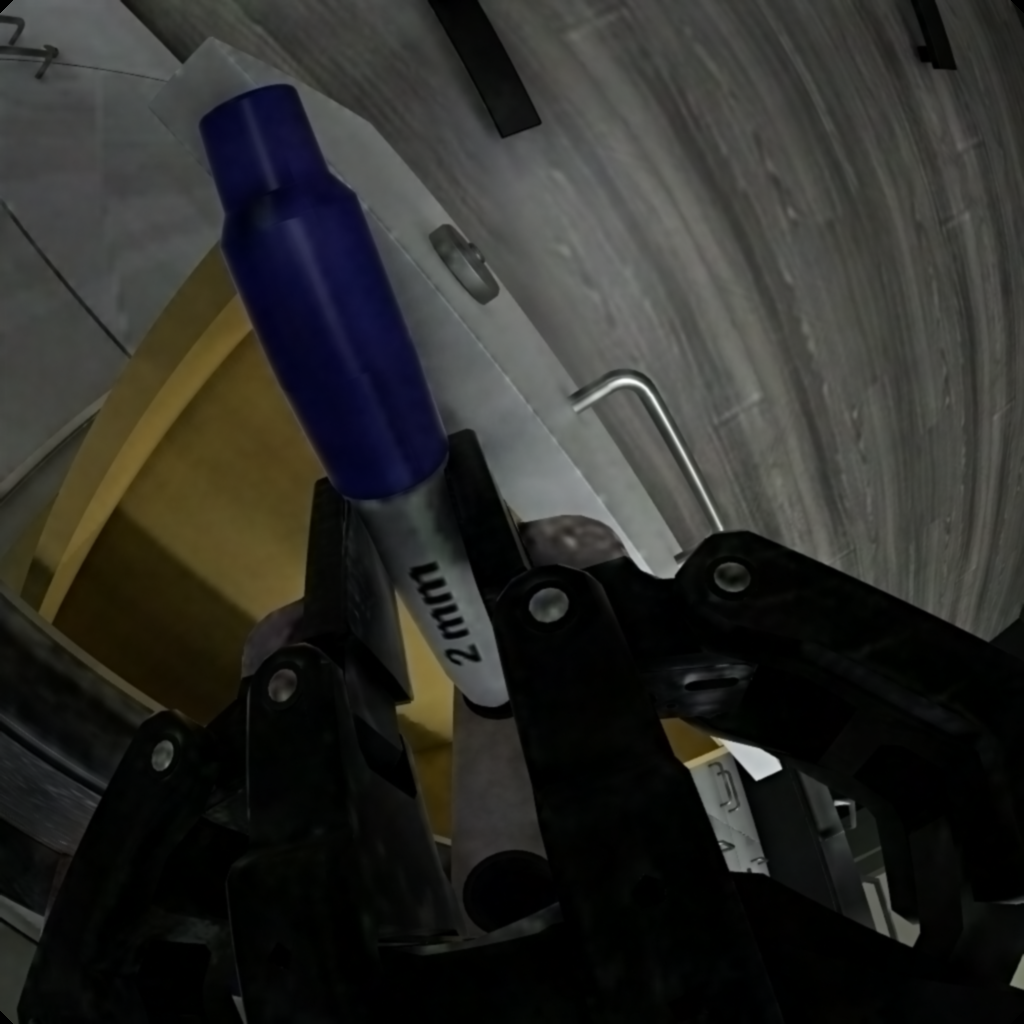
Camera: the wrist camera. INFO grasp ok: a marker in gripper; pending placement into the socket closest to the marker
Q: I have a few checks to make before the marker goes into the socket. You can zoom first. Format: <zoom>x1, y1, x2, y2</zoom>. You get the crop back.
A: <zoom>330, 460, 640, 770</zoom>
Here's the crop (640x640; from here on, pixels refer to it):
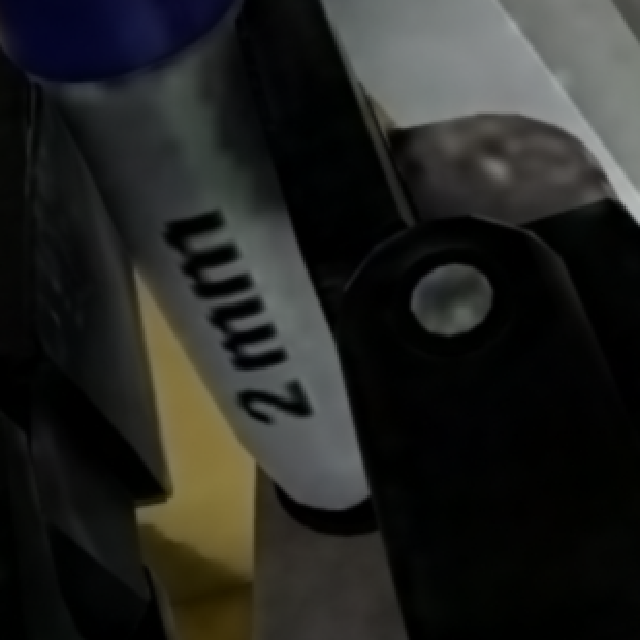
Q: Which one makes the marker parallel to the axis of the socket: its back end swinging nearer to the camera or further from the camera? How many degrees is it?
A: 5.7° further
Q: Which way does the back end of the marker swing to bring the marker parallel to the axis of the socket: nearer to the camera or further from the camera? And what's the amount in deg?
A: 5.7° further
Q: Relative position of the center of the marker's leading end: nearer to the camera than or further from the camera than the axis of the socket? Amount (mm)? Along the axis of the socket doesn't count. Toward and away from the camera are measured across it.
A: 8.6 mm nearer
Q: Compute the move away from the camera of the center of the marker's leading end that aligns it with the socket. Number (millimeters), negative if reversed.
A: 8.6
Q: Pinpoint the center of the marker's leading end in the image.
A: [340, 477]
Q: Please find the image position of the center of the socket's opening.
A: [354, 466]
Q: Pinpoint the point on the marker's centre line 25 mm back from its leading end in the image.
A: [294, 387]
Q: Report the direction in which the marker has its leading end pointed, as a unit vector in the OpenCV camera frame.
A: [0.19, 0.72, 0.67]
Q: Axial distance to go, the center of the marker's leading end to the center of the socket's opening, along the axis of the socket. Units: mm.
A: 11.1 mm
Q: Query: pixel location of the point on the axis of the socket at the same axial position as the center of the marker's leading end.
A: [337, 426]
